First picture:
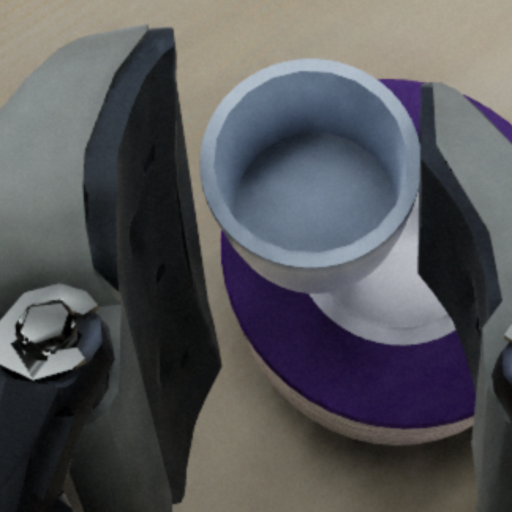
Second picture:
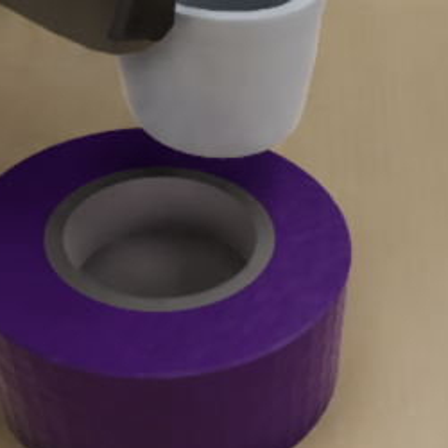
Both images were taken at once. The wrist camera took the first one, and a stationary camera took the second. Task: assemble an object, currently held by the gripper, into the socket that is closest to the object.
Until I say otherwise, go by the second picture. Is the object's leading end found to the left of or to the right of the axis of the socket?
Right

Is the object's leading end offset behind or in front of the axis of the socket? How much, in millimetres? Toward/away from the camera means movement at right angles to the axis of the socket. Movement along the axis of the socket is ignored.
Behind, 9.6 mm

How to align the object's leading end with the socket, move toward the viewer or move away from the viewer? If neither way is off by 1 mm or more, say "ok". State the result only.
Toward

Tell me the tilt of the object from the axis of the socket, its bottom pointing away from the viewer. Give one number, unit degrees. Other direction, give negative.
1
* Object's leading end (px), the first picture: (314, 212)
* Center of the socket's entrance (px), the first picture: (395, 237)
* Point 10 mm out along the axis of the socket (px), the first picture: (398, 220)
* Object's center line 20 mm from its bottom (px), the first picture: (310, 164)
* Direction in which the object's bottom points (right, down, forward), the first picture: [0.09, 0.50, 0.86]
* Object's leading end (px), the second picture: (216, 111)
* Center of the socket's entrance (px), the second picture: (162, 233)
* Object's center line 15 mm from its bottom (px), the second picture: (216, 17)
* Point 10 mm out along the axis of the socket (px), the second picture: (158, 180)
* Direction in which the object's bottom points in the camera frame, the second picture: [-0.17, 0.67, 0.73]
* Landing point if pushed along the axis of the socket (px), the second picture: (217, 194)
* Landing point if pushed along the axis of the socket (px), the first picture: (316, 240)

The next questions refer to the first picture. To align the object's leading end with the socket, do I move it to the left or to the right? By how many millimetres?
Right, 12.8 mm

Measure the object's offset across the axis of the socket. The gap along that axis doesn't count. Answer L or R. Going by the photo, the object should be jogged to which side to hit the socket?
R
